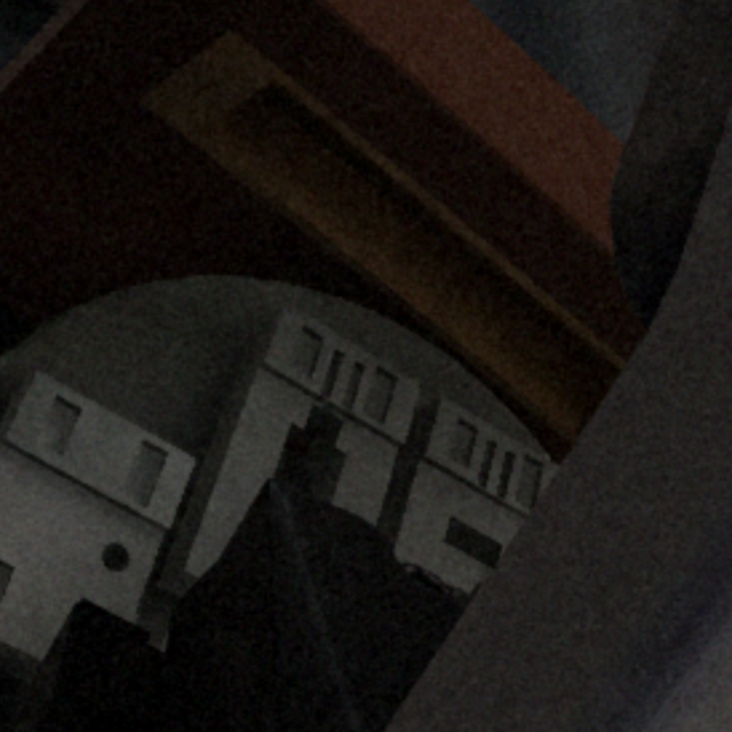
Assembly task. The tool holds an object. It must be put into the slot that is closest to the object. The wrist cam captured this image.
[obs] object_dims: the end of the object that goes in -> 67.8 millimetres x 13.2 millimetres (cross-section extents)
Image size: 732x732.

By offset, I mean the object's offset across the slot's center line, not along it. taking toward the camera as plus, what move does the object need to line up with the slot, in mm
+14.8 mm
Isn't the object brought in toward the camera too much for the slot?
No
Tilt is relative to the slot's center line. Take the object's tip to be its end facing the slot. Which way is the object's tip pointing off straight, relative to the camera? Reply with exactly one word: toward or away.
away
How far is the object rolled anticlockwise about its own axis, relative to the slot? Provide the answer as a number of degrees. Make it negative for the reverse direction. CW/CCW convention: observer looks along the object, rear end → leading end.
+7
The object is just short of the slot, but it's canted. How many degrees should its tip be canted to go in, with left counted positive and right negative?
-4°
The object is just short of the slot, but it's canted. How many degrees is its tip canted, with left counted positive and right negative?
+4°
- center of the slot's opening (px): [439, 274]
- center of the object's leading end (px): [393, 350]
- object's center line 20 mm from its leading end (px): [356, 469]
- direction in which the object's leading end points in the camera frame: [0.24, -0.79, 0.57]
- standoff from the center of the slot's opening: 4.2 mm
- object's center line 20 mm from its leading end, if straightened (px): [346, 468]
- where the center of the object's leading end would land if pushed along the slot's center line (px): [403, 327]
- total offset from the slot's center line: 14.9 mm
